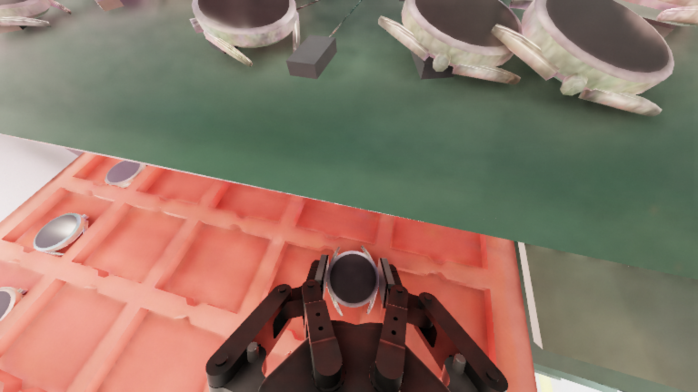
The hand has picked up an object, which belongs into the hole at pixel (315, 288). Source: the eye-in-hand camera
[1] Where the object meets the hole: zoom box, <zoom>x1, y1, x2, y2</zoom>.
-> <zoom>160, 72, 480, 392</zoom>
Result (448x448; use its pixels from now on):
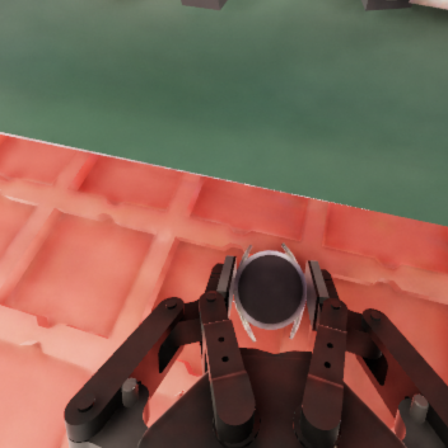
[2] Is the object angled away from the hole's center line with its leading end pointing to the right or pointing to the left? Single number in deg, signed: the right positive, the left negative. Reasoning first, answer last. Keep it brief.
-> Leading end at (269, 289)
10 mm back along its center line: (270, 287)
If it were straight, that would be at (268, 286)
The difference has a component of 1.6 px to the right
At about 1.61 px/mm, that's 1.6 / 1.61 = 1.0 mm
Its back end leans asin(1.0 / 10) = 6° that way, so its leading end points to the left
Answer: -6
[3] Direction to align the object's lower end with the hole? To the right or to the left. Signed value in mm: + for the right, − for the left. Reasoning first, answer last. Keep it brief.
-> Leading end at (269, 289), hole at (217, 302)
Gap along the axis ≈ 5.2 mm
Pushed straight in, it lands at (269, 290)
Its miss has a component of 51.8 px to the right
Scale that way ≈ 1.5 px/mm
Offset = 51.8 / 1.5 = 34.5 mm
Answer: -34.5
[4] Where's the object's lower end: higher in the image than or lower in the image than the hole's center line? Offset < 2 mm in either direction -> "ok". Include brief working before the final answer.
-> Leading end at (269, 289), hole at (217, 302)
Gap along the axis ≈ 5.2 mm
Pushed straight in, it lands at (269, 290)
Its miss has a component of 11.8 px toward the top of the picture
Scale that way ≈ 1.62 px/mm
Offset = 11.8 / 1.62 = 7.3 mm
Answer: higher
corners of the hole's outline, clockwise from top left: (177, 230), (297, 258), (270, 400), (126, 353)
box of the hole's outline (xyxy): [126, 230, 297, 400]
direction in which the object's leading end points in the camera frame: [-0.05, 0.45, 0.89]
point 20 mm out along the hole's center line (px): (211, 298)
